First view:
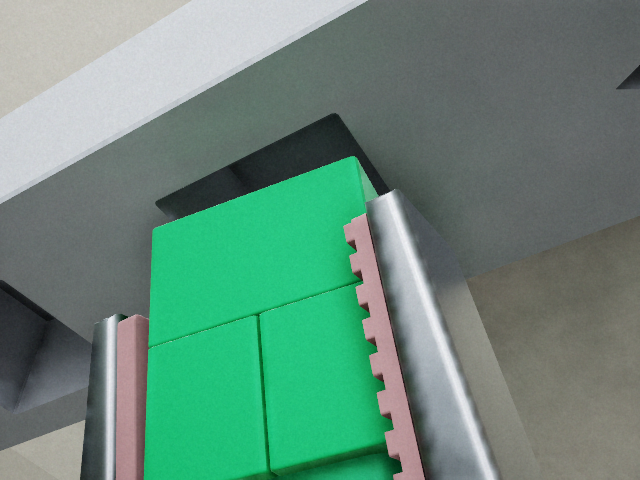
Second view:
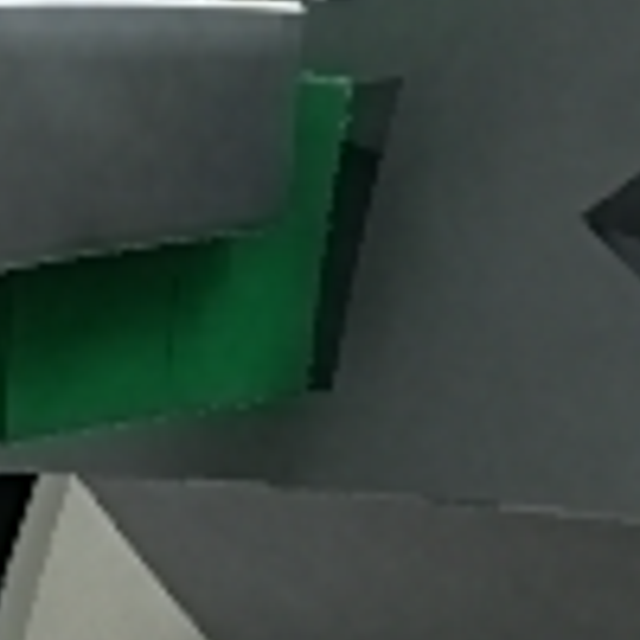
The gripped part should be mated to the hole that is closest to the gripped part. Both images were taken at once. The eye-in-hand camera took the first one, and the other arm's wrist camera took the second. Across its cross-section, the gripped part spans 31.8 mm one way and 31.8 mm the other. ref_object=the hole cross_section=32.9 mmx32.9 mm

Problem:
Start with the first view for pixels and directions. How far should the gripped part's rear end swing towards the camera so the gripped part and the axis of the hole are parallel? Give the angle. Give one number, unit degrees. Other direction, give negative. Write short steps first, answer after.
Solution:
Leading end at (295, 249)
30 mm back along its center line: (316, 435)
If it were straight, that would be at (291, 419)
The difference has a component of 19.2 px away from the camera
At about 3.98 px/mm, that's 19.2 / 3.98 = 4.8 mm
Its rear end leans asin(4.8 / 30) = 9° that way, so its leading end points towards the camera
Answer: +9
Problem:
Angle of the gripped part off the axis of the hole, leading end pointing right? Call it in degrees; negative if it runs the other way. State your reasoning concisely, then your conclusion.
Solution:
Leading end at (295, 249)
30 mm back along its center line: (316, 435)
If it were straight, that would be at (291, 419)
The difference has a component of 25.7 px right
At about 7.78 px/mm, that's 25.7 / 7.78 = 3.3 mm
Its rear end leans asin(3.3 / 30) = 6° that way, so its leading end points left
Answer: -6
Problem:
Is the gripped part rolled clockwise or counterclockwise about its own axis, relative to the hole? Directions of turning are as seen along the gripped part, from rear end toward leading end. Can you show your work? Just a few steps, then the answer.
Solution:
Across its leading end, its midline runs from (206, 278) to (390, 216)
Matched to the hole, that would run from (213, 284) to (385, 209)
So it's rolled about 7° clockwise
Answer: Clockwise
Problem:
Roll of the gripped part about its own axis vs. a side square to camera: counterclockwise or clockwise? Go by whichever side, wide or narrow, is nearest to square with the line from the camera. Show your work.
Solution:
Across its leading end, its midline runs from (206, 278) to (390, 216)
Square to the camera, that would run from (194, 260) to (395, 237)
So it's rolled about 21° counterclockwise
Answer: Counterclockwise
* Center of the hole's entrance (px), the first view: (298, 228)
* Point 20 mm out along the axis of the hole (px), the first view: (296, 326)
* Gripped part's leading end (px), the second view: (250, 227)
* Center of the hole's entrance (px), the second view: (282, 239)
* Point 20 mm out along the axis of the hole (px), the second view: (147, 204)
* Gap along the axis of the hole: 4.9 mm
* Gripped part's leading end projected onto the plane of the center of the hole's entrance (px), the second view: (282, 236)
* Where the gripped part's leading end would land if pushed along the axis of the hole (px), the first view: (295, 227)
